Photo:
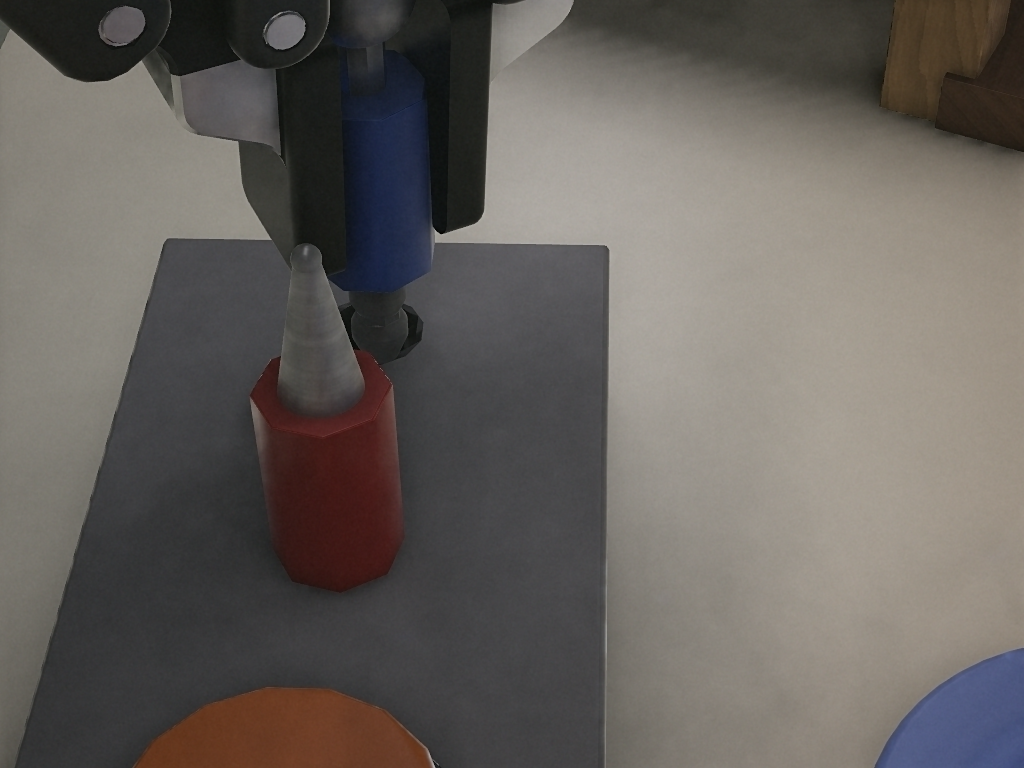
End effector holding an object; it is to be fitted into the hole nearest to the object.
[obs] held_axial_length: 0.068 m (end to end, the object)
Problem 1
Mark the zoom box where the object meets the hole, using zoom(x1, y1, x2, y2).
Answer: zoom(230, 150, 580, 500)
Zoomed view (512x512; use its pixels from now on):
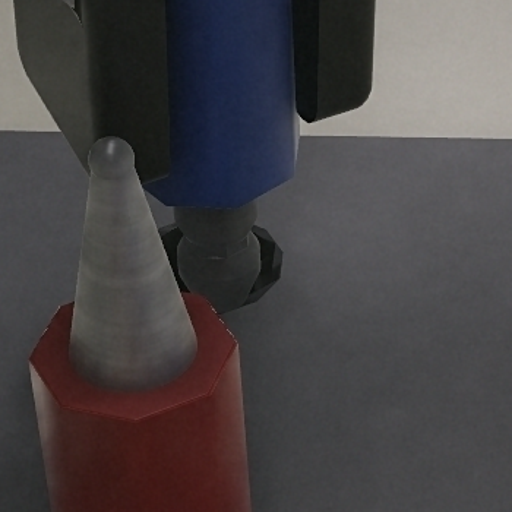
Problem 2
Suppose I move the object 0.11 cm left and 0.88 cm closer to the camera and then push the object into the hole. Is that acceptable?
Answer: Not yet. That move goes the wrong way. Move the object 0.11 cm left and 0.88 cm farther from the camera. Then guide it straight in.
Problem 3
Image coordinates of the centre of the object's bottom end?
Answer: (221, 297)
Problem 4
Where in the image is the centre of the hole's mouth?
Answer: (207, 264)
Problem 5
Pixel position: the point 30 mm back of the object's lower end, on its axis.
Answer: (204, 50)
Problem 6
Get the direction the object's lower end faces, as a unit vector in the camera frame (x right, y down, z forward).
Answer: [0.00, 0.73, 0.68]
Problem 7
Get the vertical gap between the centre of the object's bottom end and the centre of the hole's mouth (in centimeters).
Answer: 0.32 cm
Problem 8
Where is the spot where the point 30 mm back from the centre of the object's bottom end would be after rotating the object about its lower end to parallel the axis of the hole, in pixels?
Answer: (201, 50)
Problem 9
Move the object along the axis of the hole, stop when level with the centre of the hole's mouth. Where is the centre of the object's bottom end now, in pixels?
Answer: (223, 321)
